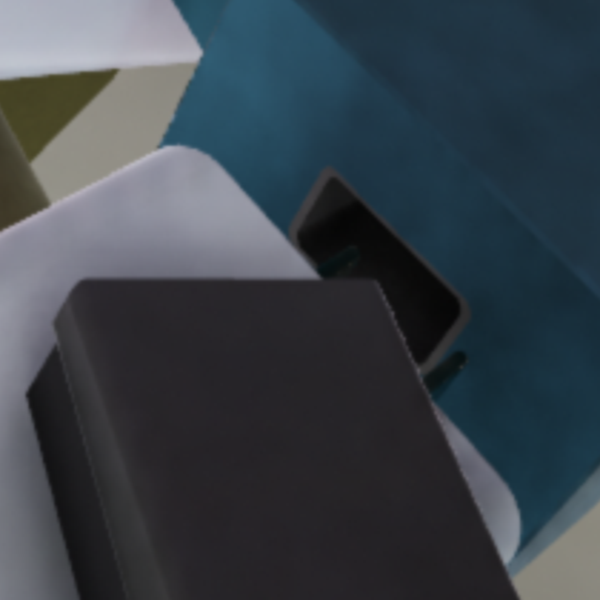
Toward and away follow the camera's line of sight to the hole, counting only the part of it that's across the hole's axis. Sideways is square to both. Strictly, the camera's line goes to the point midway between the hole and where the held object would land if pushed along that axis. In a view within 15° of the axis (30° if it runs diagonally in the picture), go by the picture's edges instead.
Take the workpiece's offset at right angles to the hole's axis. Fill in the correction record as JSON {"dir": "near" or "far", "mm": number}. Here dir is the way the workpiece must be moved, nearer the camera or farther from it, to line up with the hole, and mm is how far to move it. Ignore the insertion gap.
{"dir": "far", "mm": 1.9}
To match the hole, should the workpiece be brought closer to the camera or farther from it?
Farther
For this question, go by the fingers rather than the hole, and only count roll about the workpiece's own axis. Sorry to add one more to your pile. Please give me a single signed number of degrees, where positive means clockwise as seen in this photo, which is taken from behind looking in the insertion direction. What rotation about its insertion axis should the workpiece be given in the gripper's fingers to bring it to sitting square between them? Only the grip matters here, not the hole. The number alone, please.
3
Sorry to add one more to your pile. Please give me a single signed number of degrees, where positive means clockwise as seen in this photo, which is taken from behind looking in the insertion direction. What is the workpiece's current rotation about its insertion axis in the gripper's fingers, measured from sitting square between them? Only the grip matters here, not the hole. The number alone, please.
-3
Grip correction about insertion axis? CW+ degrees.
+3°
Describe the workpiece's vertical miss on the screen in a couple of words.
Too far down
